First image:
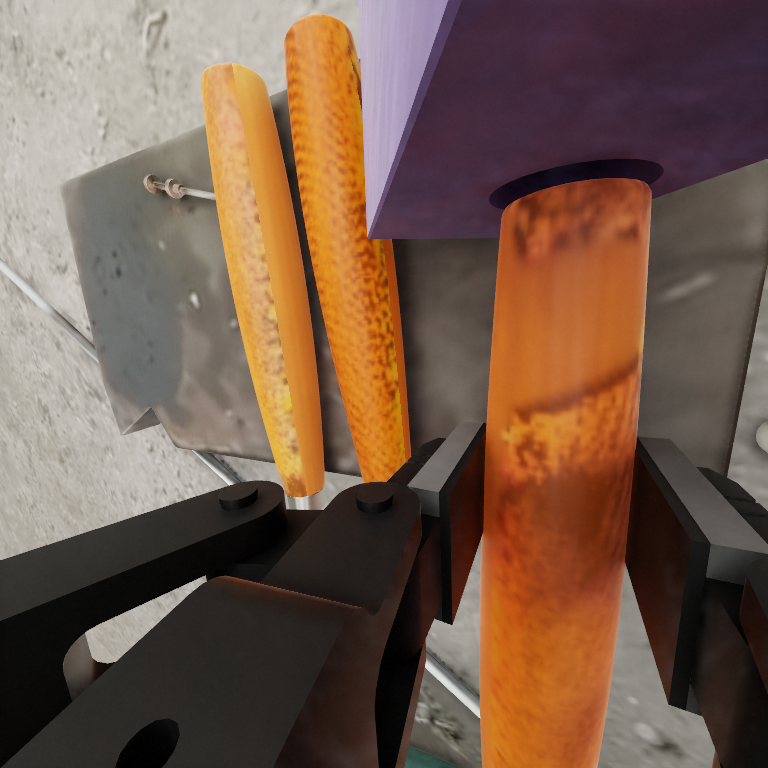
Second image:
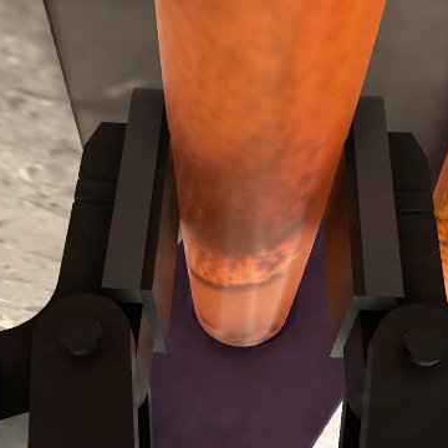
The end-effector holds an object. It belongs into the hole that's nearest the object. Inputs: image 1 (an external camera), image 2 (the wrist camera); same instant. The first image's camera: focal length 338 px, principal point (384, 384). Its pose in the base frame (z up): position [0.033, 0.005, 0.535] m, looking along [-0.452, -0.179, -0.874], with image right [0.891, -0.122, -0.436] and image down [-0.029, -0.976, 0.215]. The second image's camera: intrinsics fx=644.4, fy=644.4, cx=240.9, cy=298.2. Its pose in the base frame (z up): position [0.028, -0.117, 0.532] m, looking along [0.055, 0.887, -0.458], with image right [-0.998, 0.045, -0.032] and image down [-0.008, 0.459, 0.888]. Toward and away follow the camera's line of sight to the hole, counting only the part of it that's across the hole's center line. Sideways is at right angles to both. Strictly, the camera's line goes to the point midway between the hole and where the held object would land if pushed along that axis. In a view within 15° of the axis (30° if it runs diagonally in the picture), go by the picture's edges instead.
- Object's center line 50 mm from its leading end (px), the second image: (252, 176)
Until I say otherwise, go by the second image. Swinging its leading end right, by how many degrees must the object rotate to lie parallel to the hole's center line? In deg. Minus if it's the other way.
-1
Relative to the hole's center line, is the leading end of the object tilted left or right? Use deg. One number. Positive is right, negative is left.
1
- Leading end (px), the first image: (570, 198)
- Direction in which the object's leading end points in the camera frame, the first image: [-0.04, -0.98, -0.21]
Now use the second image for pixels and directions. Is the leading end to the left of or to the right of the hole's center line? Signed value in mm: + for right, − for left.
-0.2
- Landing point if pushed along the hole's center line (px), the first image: (571, 183)
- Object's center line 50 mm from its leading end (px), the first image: (552, 464)
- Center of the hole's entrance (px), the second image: (243, 295)
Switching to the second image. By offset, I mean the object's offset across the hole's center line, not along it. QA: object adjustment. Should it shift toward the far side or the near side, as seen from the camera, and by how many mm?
Far side, 4.1 mm
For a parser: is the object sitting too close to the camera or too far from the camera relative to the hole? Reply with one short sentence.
It is too close to the camera.
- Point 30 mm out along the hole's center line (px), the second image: (252, 228)
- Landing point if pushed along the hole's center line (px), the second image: (240, 310)
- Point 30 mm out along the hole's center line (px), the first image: (553, 353)
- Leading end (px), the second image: (241, 305)
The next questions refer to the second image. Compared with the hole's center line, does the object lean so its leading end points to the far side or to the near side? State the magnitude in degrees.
0°
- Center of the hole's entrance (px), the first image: (567, 190)
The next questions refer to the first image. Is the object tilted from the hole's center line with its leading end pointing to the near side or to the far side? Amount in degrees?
0°
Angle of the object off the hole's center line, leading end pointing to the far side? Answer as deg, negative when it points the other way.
0
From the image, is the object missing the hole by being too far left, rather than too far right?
No
